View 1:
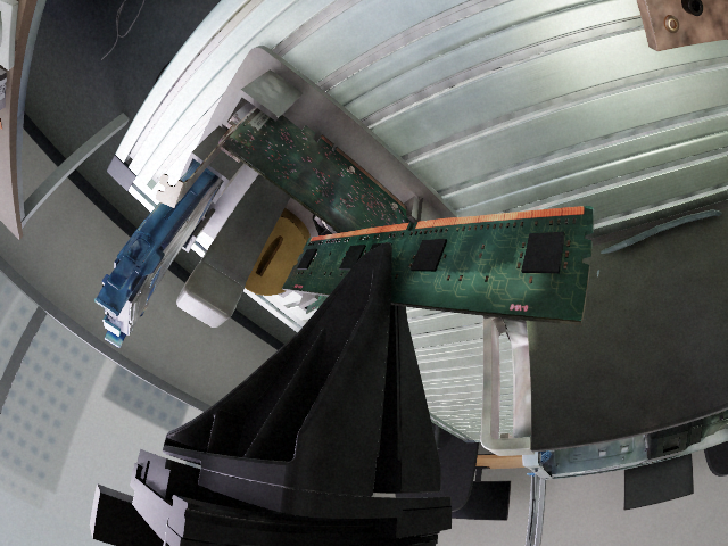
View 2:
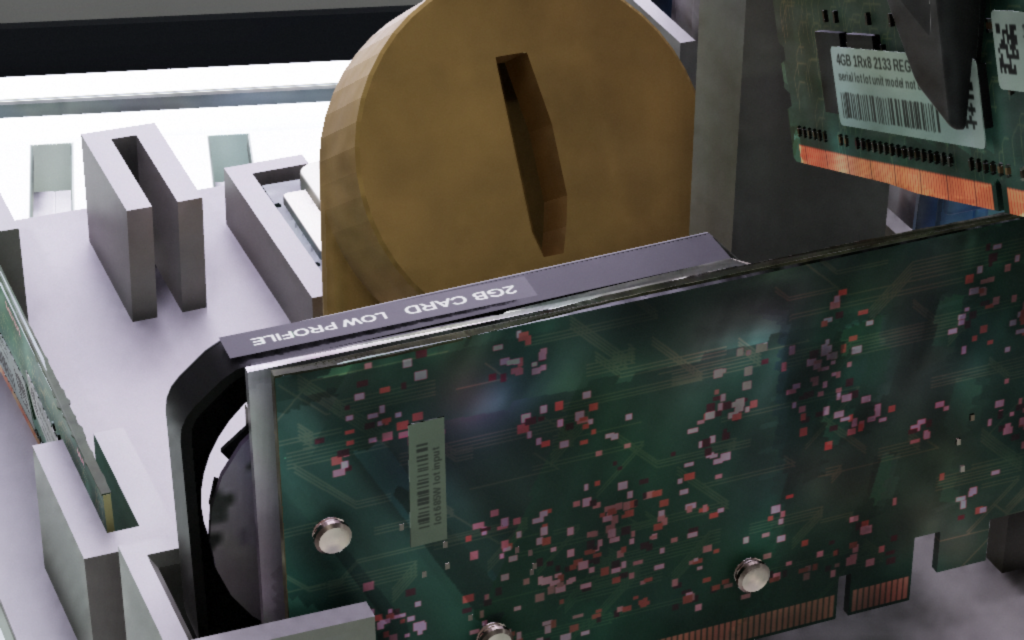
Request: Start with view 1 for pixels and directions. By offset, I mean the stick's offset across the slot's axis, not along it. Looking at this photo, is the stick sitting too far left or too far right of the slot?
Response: It's sitting too far left.
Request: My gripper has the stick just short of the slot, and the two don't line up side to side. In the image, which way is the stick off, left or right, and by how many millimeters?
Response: Left, 3.2 mm
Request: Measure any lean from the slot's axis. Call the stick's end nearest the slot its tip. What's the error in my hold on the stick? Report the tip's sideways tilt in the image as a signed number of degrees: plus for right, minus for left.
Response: -12°
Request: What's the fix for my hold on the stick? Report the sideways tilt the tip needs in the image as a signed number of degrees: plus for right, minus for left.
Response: 12°
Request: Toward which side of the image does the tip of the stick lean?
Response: Left
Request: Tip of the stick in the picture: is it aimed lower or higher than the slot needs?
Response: lower
